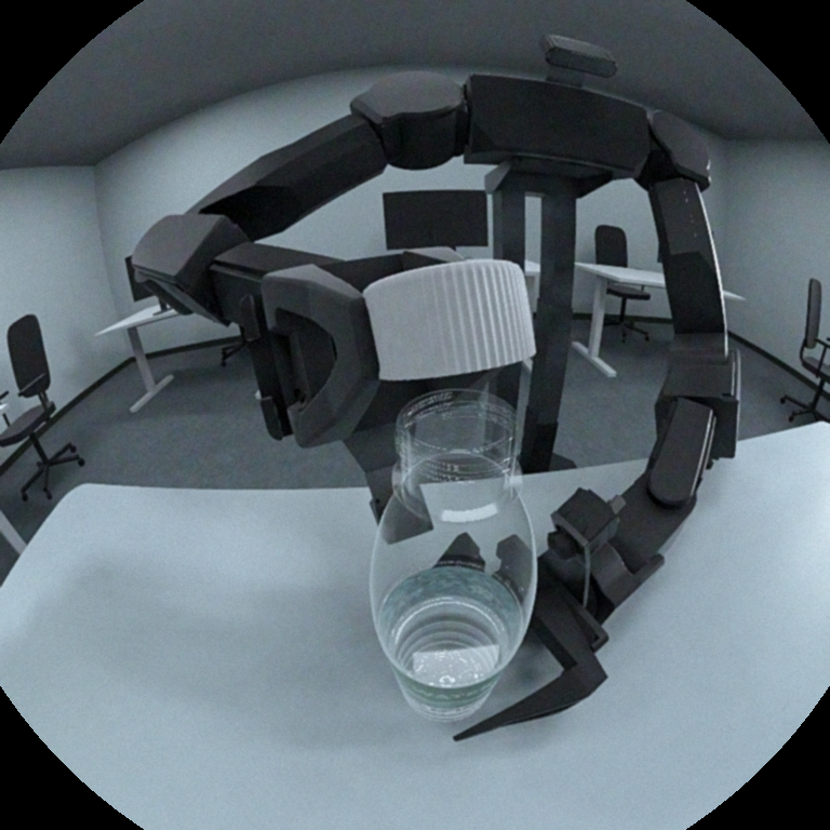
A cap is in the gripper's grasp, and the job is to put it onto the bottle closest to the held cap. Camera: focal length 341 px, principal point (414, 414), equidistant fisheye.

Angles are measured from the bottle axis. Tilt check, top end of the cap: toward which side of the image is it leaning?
Left

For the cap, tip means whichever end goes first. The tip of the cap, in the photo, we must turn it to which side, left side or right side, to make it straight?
left

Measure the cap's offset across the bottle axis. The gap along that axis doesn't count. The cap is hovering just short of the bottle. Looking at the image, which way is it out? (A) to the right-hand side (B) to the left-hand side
B

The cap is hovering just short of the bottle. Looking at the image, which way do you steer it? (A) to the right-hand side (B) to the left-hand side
A

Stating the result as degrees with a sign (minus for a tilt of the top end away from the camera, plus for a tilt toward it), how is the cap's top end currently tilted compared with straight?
-15°

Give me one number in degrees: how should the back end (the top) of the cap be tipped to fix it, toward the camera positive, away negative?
+15°

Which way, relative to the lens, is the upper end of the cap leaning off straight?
Away from the lens

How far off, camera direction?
2 mm too close to the camera.
